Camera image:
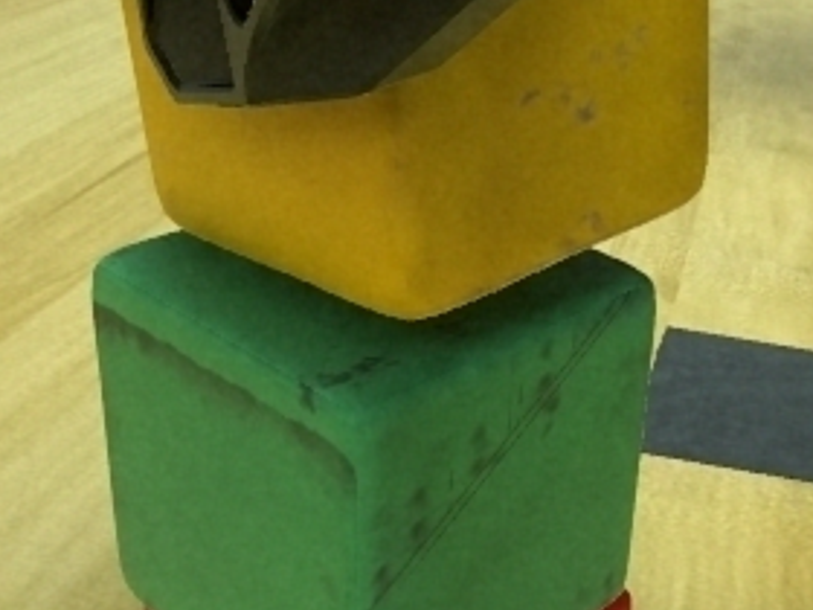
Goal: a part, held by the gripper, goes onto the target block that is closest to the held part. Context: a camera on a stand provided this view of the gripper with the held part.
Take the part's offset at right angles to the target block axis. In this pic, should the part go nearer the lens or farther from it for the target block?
Nearer

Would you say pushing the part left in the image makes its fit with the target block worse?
No

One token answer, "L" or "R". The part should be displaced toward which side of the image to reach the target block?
L

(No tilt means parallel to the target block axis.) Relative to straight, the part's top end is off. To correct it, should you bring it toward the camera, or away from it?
toward

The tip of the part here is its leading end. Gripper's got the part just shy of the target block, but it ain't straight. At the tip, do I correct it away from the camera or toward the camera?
Away

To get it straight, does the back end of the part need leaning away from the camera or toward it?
Toward the camera

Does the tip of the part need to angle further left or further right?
Further left

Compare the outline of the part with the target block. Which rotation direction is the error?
Clockwise

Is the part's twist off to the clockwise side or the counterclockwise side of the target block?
clockwise

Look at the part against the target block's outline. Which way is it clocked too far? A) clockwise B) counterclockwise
A
